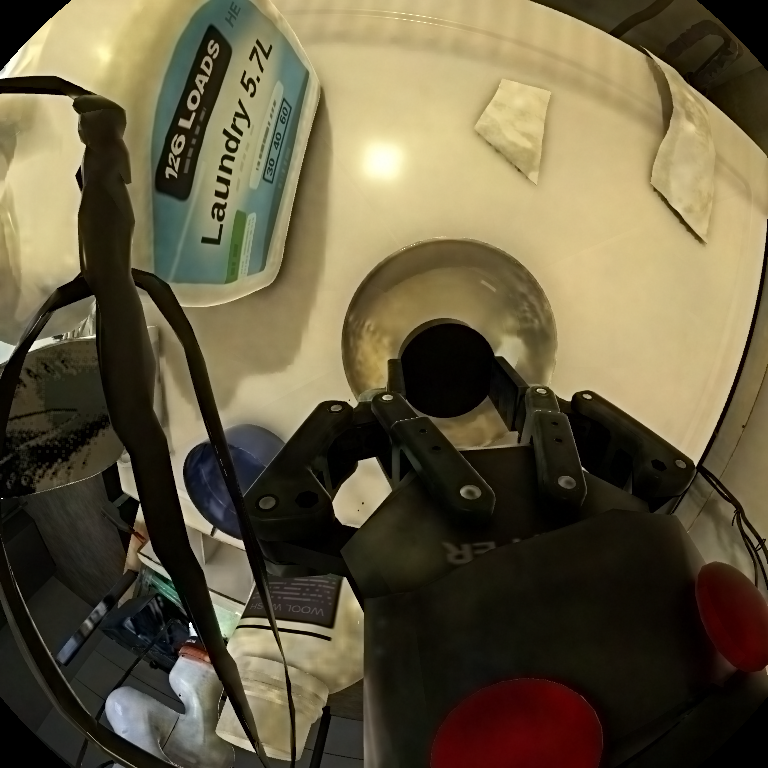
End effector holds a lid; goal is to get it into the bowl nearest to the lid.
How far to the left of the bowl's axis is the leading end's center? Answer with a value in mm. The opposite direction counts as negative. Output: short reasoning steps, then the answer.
Leading end at [443, 363], bowl at [453, 351]
Gap along the axis ≈ 33.9 mm
Pushed straight in, it lands at [439, 350]
Its miss has a component of 13.6 px to the left
Scale that way ≈ 1.6 px/mm
Offset = 13.6 / 1.6 = 8.5 mm
So: +8.5

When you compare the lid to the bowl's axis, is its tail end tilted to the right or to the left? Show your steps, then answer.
Leading end at [443, 363]
10 mm back along its center line: [446, 370]
If it were straight, that would be at [444, 368]
The difference has a component of 2.1 px to the right
At about 2.0 px/mm, that's 2.1 / 2.0 = 1.0 mm
Its tail end leans asin(1.0 / 10) = 6° that way, so its leading end points to the left
So: Right

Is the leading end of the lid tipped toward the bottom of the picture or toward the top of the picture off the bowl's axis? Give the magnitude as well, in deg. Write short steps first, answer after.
Leading end at [443, 363]
10 mm back along its center line: [446, 370]
If it were straight, that would be at [444, 368]
The difference has a component of 1.4 px toward the bottom of the picture
At about 1.95 px/mm, that's 1.4 / 1.95 = 0.7 mm
Its tail end leans asin(0.7 / 10) = 4° that way, so its leading end points toward the top of the picture
So: 4° up
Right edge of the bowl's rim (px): [554, 355]
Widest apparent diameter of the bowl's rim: 209 px
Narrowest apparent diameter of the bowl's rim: 206 px
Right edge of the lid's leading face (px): [487, 363]
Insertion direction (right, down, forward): [0.10, -0.29, 0.95]
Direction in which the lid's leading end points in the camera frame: [-0.01, -0.36, 0.93]
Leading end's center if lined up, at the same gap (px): [459, 364]
